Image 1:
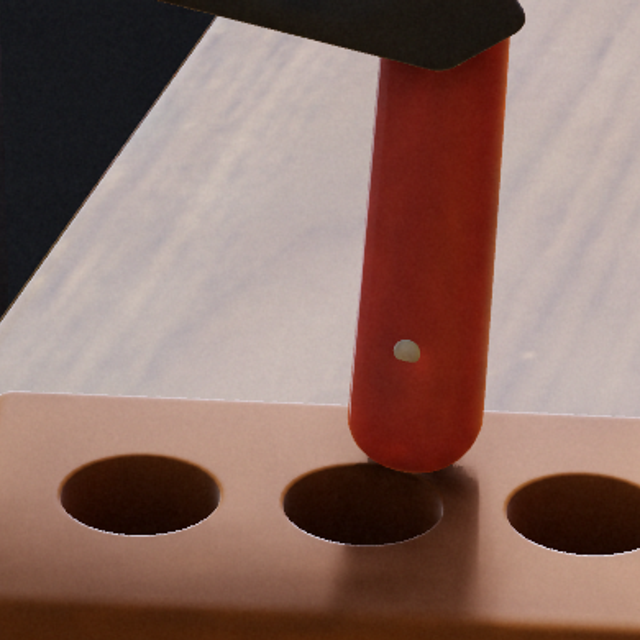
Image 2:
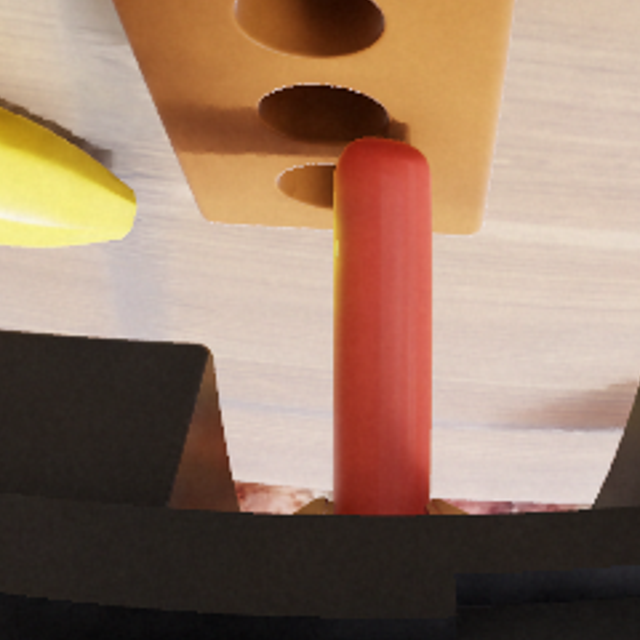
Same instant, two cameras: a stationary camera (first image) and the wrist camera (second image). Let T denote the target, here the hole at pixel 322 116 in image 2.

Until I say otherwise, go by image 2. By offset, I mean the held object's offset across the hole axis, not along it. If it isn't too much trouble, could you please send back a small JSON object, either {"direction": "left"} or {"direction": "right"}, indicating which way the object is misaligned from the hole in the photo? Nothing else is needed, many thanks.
{"direction": "right"}

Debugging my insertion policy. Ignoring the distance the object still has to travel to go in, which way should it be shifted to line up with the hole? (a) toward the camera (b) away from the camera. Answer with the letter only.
a

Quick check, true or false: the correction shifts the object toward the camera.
True
